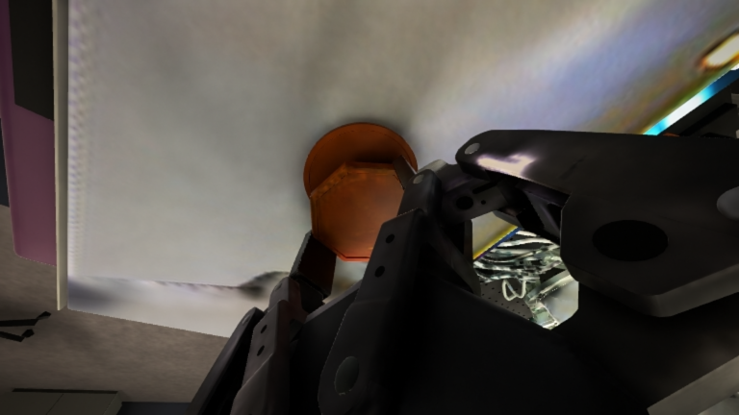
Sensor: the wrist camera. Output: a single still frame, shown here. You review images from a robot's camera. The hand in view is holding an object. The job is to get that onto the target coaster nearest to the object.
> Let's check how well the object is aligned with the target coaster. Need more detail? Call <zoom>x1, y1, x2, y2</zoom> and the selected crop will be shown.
<zoom>250, 30, 510, 290</zoom>
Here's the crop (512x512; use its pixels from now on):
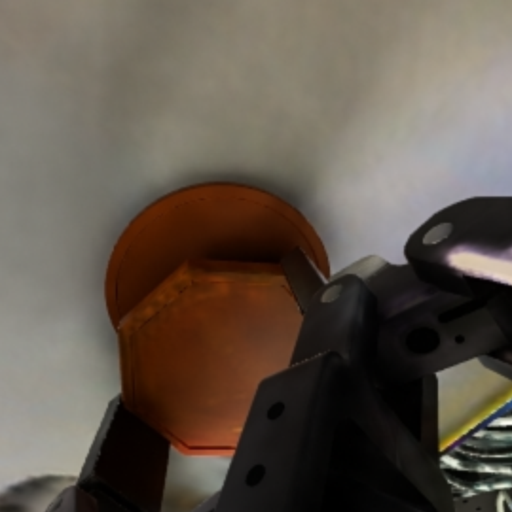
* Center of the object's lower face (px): [229, 362]
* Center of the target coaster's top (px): [219, 300]
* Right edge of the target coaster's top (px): [332, 285]
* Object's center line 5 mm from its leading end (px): [230, 371]
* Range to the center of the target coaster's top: 12.8 cm
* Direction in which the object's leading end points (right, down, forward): [-0.08, -0.50, 0.86]
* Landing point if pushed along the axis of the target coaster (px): [227, 346]
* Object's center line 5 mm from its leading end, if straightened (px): [230, 372]
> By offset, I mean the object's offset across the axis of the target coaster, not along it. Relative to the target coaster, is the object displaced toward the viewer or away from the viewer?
Away from the viewer
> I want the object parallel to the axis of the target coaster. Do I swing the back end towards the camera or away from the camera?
Away
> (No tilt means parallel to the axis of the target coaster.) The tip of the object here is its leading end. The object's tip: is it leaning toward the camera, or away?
away
